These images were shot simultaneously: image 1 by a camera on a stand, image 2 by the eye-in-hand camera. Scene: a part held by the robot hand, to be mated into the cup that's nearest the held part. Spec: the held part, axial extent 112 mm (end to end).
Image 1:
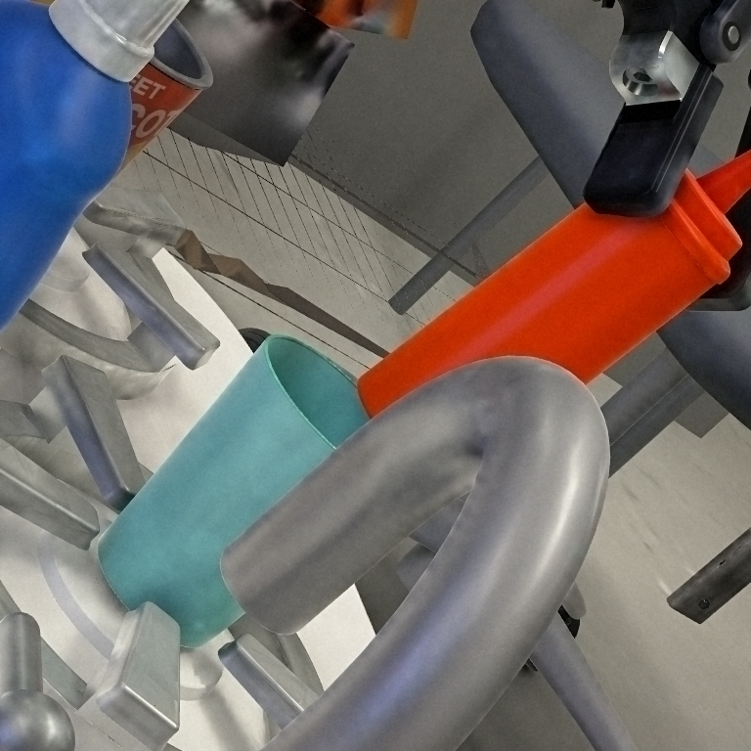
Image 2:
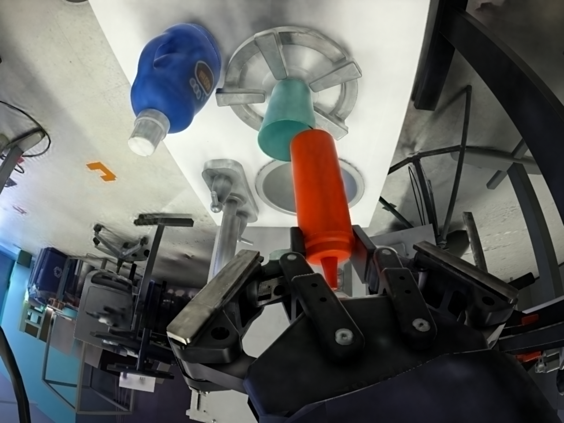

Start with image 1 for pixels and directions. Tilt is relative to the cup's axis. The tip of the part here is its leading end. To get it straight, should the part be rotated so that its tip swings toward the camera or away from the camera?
Away from the camera

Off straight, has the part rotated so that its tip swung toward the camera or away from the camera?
Toward the camera

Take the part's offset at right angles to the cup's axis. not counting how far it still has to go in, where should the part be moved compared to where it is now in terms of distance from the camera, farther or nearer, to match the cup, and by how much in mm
nearer, 11.9 mm

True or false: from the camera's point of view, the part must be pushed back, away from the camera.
False

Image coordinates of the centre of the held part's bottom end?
[400, 437]

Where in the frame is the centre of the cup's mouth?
[340, 409]

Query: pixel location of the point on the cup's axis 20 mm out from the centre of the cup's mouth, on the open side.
[398, 352]

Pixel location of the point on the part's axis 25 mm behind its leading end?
[481, 374]

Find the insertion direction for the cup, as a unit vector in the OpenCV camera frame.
[-0.69, 0.67, 0.28]

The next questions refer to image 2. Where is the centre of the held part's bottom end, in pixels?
[312, 144]

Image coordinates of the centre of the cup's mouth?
[288, 142]

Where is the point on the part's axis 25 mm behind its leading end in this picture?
[316, 169]

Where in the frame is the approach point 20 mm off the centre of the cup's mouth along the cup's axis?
[286, 161]

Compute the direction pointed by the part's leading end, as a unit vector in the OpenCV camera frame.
[-0.05, -0.87, 0.49]

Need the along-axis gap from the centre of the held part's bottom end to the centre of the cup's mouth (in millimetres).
2.4

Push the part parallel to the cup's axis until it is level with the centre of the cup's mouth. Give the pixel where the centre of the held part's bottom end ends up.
[312, 142]

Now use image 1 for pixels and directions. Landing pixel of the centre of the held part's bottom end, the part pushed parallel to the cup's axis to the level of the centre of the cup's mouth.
[393, 443]

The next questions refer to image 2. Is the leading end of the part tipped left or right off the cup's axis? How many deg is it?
7° left
